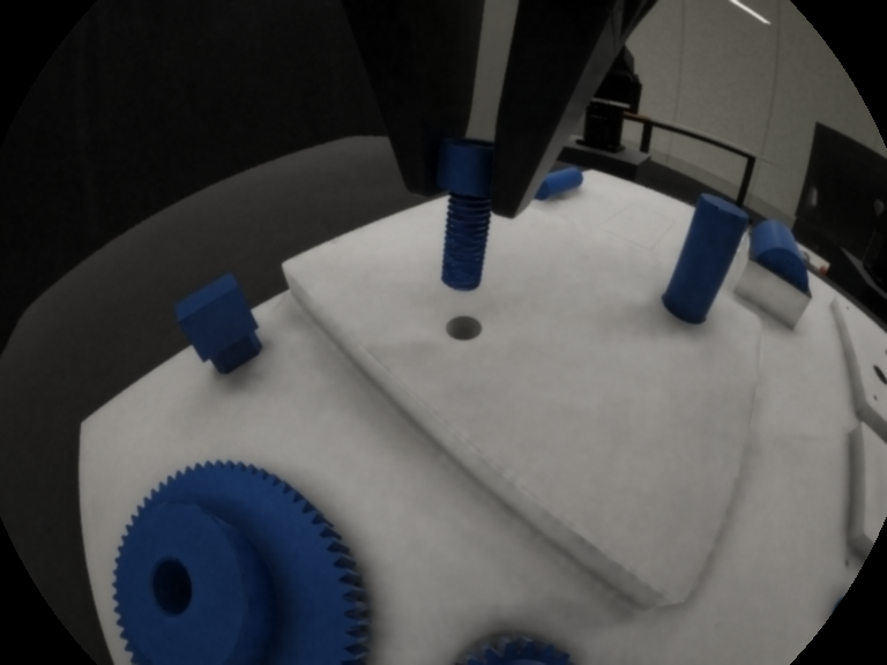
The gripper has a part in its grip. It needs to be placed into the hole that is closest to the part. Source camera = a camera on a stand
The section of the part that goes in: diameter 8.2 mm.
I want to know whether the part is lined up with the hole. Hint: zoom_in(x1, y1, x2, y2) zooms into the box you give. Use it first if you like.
zoom_in(340, 70, 630, 360)
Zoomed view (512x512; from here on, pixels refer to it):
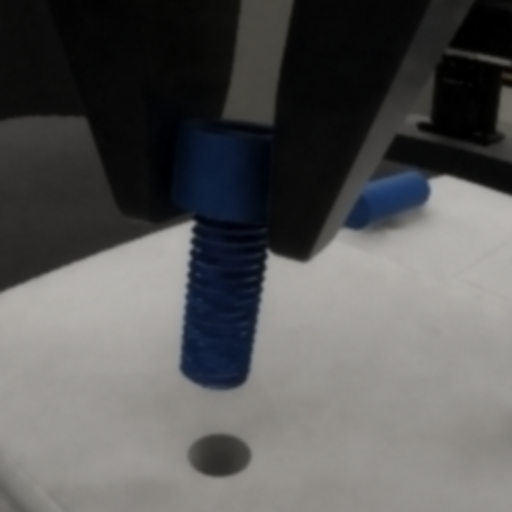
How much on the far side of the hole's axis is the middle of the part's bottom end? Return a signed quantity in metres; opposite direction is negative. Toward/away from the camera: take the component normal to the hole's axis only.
-0.0048
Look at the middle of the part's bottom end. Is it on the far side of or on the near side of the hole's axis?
Near side
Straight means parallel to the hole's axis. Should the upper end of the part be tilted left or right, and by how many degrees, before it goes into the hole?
Left, 6 degrees
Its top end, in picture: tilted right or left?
right
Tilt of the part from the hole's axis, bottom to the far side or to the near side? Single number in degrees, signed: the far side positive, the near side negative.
-2
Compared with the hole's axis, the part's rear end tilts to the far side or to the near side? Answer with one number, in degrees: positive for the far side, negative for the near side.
2
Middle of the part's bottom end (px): [214, 372]
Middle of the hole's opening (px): [219, 454]
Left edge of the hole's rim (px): [187, 454]
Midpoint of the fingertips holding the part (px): [241, 230]
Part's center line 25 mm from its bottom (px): [238, 160]
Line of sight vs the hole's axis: 48°
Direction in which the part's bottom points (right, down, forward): [-0.07, 0.76, 0.65]
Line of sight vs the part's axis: 59°
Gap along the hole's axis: 0.0172 m
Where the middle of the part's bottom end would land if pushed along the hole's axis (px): [214, 477]
